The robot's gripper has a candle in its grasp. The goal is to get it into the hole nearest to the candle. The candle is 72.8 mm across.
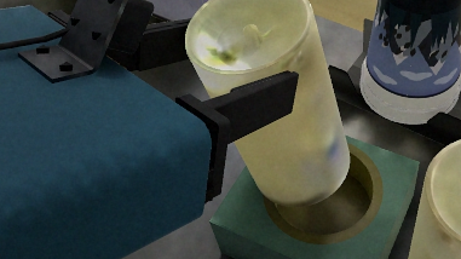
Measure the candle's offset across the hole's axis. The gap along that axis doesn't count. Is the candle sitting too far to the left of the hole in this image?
Yes

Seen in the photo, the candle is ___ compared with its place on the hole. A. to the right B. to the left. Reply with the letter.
B

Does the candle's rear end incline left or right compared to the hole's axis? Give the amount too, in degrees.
Left, 9°

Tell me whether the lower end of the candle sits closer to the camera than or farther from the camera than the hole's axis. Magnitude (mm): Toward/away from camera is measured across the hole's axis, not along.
Farther, 17 mm

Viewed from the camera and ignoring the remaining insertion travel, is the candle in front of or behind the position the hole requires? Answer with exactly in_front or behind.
behind
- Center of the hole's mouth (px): [322, 187]
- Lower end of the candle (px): [301, 163]
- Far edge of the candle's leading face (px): [299, 124]
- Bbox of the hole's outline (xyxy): [272, 146, 373, 234]
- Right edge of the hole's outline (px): [372, 183]
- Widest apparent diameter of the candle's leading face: 97 px
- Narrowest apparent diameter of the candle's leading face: 81 px
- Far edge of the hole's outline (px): [319, 146]
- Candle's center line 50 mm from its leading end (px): [286, 125]
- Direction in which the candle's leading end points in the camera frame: [0.17, 0.64, 0.75]
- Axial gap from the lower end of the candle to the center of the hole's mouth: 8 mm
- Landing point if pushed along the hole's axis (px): [302, 169]
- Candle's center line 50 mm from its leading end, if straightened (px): [297, 123]
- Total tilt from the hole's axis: 9°
